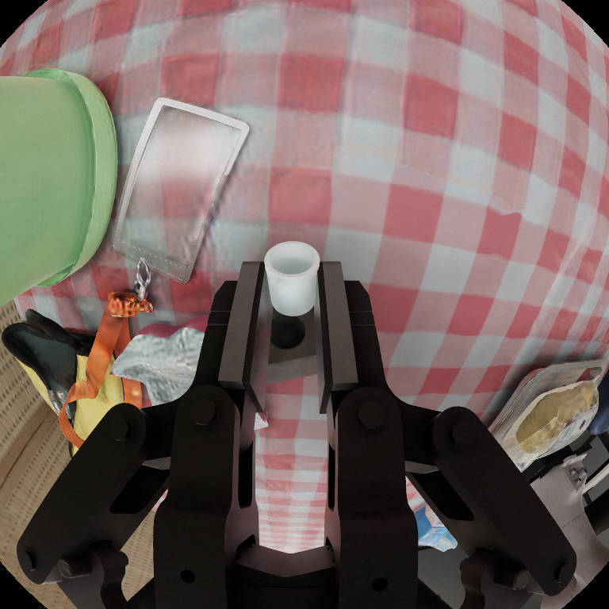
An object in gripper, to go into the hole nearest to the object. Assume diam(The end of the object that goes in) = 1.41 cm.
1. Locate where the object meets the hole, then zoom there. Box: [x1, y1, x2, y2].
[230, 240, 380, 390]
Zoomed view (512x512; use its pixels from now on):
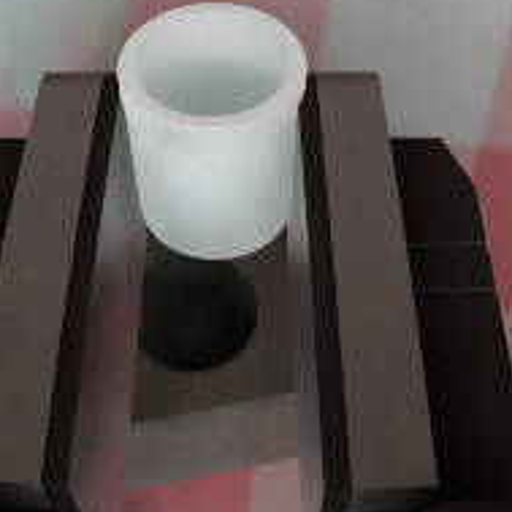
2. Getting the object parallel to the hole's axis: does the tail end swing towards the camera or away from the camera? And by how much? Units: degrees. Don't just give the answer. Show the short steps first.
If it were straight, the object would be seen about 32° from end-on
It's seen about 39° from end-on
Its tail end leans 39 - 32 = 7° away from the camera, so its leading end points towards the camera
So: 7 deg towards
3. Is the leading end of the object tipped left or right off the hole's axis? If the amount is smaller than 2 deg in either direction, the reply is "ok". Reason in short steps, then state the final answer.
Leading end at (216, 202)
10 mm back along its center line: (214, 127)
If it were straight, that would be at (212, 138)
The difference has a component of 2.9 px right
At about 12.14 px/mm, that's 2.9 / 12.14 = 0.2 mm
Its tail end leans asin(0.2 / 10) = 1° that way, so its leading end points left
So: ok
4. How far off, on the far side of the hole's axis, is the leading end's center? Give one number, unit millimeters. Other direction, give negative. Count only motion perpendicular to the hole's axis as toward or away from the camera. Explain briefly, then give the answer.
Leading end at (216, 202), hole at (192, 310)
Gap along the axis ≈ 27.3 mm
Pushed straight in, it lands at (225, 325)
Its miss has a component of 18.5 px towards the camera
Scale that way ≈ 7.76 px/mm
Offset = 18.5 / 7.76 = 2.4 mm
So: -2.4
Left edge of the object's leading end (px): (140, 209)
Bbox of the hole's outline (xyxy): [127, 252, 258, 371]
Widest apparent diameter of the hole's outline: 132 px
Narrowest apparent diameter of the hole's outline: 118 px
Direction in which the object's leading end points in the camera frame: [-0.01, 0.61, 0.79]
